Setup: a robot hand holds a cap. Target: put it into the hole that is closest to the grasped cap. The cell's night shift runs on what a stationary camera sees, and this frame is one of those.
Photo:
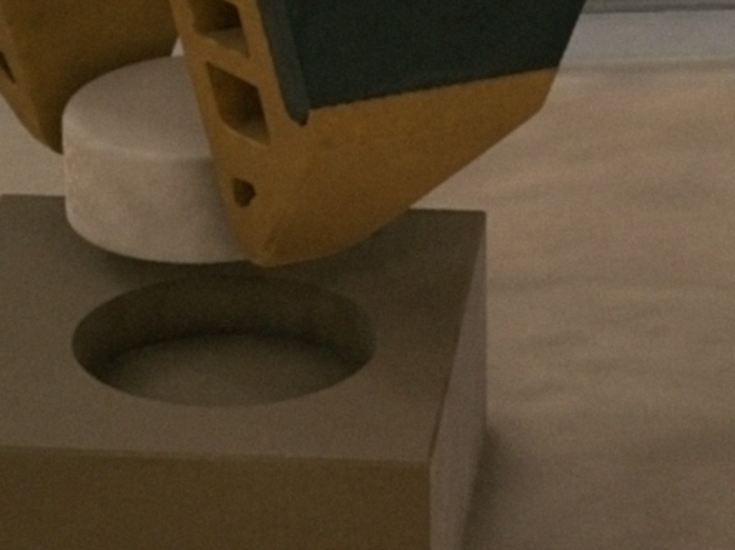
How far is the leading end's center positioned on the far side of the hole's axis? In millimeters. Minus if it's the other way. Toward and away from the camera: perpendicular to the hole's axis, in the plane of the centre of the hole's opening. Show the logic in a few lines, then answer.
Leading end at (212, 204), hole at (225, 339)
Gap along the axis ≈ 5.8 mm
Pushed straight in, it lands at (213, 247)
Its miss has a component of 92.2 px away from the camera
Scale that way ≈ 3.45 px/mm
Offset = 92.2 / 3.45 = 26.7 mm
Final answer: 26.7

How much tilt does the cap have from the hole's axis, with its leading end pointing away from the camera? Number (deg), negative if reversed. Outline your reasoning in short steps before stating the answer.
If it were straight, the cap would be seen about 66° from end-on
It's seen about 67° from end-on
Its top leans 67 - 66 = 1° away from the camera, so its leading end points towards the camera
Final answer: -1

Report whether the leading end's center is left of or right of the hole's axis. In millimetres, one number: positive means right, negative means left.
-1.2

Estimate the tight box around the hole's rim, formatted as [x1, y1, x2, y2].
[72, 274, 379, 406]

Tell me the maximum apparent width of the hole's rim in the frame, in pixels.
307 px

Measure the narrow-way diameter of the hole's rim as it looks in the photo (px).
131 px

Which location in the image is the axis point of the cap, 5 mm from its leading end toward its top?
(210, 167)

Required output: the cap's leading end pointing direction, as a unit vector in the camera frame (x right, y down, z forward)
[0.04, 0.90, 0.44]

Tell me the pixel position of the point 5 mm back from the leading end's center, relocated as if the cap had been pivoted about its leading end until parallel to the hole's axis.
(211, 167)
